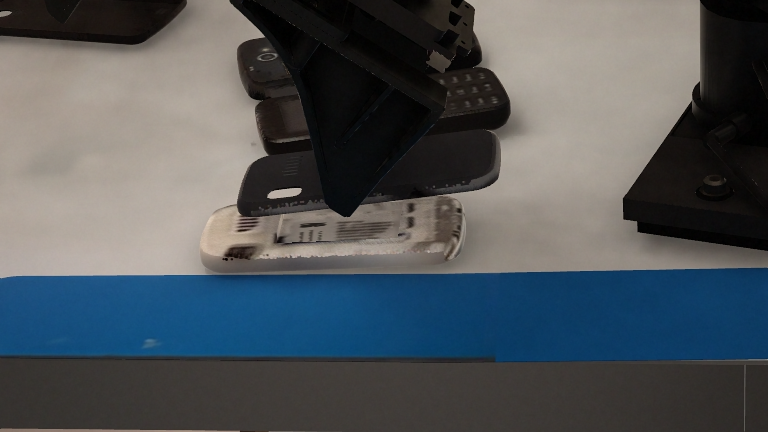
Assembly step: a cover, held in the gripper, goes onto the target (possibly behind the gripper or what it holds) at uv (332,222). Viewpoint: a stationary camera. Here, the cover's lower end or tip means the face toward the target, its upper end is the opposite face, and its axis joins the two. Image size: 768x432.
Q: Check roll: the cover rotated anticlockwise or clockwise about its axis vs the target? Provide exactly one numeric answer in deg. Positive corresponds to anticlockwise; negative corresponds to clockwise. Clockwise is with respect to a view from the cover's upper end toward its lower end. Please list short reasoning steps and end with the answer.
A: Across its lower end, its midline runs from (241, 192) to (501, 161)
Matched to the target, that would run from (241, 192) to (501, 161)
So it's rolled about 0°
So: 0

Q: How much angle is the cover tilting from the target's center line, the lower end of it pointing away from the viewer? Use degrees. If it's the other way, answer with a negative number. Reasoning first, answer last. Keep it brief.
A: Lower end at (370, 177)
10 mm back along its center line: (366, 157)
If it were straight, that would be at (368, 157)
The difference has a component of 0.1 px away from the viewer
At about 0.98 px/mm, that's 0.1 / 0.98 = 0.1 mm
Its upper end leans asin(0.1 / 10) = 1° that way, so its lower end points toward the viewer
So: -1

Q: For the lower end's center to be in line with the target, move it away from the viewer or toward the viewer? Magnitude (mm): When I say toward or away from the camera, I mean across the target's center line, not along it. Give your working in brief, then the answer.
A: Lower end at (370, 177), target at (332, 222)
Gap along the axis ≈ 17.7 mm
Pushed straight on, it lands at (373, 211)
Its miss has a component of 7.0 px away from the viewer
Scale that way ≈ 1.03 px/mm
Offset = 7.0 / 1.03 = 6.8 mm
So: Toward, 6.8 mm

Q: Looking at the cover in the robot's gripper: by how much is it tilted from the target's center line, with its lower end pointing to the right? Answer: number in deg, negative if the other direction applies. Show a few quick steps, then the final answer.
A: Lower end at (370, 177)
10 mm back along its center line: (366, 157)
If it were straight, that would be at (368, 157)
The difference has a component of 1.9 px to the left
At about 2.22 px/mm, that's 1.9 / 2.22 = 0.9 mm
Its upper end leans asin(0.9 / 10) = 5° that way, so its lower end points to the right
So: 5

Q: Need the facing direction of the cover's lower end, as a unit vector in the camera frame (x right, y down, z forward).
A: [0.17, 0.87, 0.46]
